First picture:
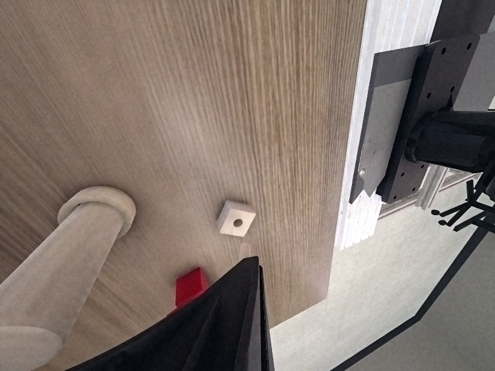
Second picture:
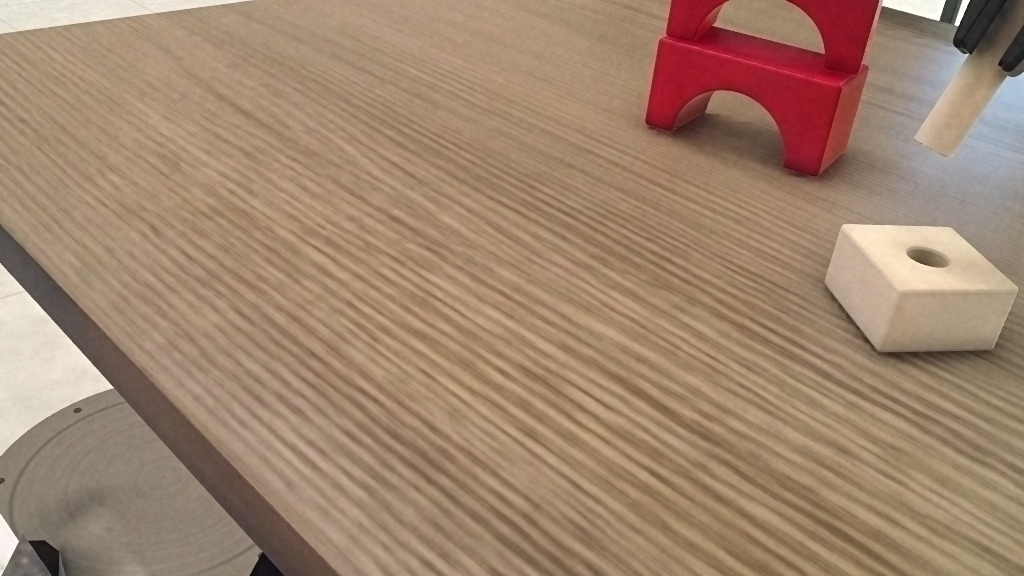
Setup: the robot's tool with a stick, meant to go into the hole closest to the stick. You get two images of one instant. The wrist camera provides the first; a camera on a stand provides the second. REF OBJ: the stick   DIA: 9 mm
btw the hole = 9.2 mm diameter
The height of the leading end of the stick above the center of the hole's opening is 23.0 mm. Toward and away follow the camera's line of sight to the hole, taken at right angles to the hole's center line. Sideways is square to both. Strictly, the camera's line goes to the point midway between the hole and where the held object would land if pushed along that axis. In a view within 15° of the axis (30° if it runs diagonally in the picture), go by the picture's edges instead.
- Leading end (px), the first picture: [245, 246]
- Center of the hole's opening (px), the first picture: [238, 223]
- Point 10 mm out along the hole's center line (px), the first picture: [241, 229]
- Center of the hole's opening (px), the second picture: [928, 255]
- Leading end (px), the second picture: [931, 149]
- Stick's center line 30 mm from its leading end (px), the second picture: [1016, 22]
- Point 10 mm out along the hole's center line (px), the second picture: [943, 216]
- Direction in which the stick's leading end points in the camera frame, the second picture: [-0.42, 0.83, 0.37]
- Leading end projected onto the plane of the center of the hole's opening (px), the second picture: [900, 240]
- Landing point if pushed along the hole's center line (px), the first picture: [238, 229]

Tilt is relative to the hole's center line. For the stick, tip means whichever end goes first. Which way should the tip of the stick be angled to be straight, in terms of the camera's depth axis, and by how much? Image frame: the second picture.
Away from the camera, 16°

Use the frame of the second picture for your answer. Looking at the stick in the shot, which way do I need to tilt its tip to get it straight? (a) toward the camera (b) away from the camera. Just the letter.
b

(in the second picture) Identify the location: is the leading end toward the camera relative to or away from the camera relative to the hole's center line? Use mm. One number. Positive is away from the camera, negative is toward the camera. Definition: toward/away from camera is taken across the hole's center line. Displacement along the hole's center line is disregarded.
+3.8

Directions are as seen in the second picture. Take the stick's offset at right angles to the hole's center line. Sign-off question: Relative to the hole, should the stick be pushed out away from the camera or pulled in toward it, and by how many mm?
In toward the camera, 3.8 mm

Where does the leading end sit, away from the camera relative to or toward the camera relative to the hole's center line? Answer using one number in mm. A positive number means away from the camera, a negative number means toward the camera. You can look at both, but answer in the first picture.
+7.4

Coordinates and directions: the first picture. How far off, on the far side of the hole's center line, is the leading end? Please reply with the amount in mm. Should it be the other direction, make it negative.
+7.4
